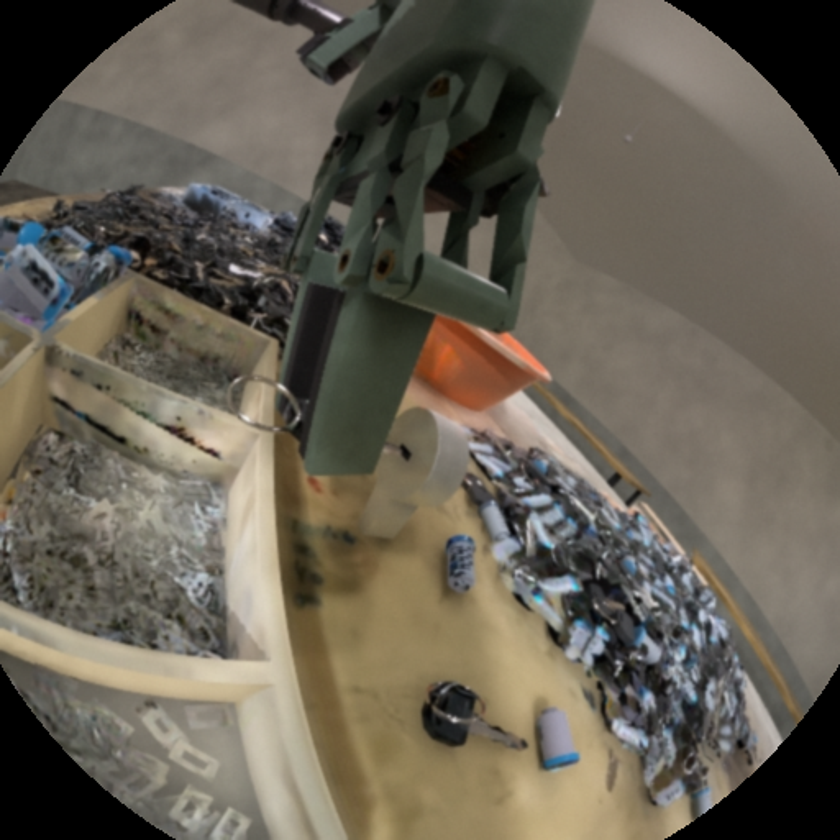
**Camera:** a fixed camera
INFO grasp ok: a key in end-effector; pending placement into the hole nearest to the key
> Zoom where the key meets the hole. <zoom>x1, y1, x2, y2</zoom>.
<zoom>310, 360, 480, 530</zoom>
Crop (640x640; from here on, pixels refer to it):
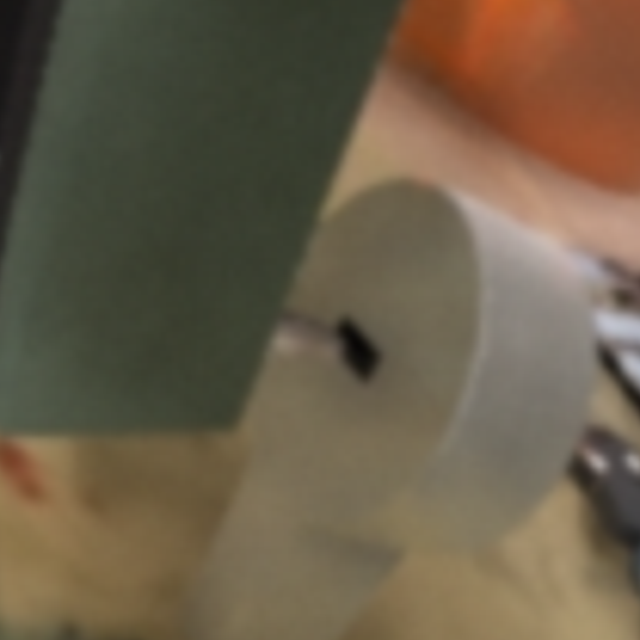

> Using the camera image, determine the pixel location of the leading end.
(339, 346)

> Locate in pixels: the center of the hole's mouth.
(354, 348)

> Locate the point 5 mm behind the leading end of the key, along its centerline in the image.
(309, 338)

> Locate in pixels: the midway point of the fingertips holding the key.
(33, 267)

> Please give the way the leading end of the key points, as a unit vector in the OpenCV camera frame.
[0.63, 0.27, 0.73]

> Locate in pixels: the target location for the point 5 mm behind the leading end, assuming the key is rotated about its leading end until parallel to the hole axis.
(305, 335)

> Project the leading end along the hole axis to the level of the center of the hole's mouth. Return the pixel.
(360, 354)

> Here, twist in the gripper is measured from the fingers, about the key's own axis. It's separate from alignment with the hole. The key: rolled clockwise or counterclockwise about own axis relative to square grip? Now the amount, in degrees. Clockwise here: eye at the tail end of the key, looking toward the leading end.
Unclear from this view: somewhere between 30° clockwise and 9° counterclockwise. A closer look or another angle would help.

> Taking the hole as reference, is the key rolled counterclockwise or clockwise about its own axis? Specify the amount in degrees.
Hard to tell from this view: probably between 18° clockwise and 20° counterclockwise. I'd look again from closer, or from another side.

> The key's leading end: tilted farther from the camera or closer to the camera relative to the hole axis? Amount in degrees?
Hard to tell from this view: probably between 1° farther and 28° farther. I'd look again from closer, or from another side.
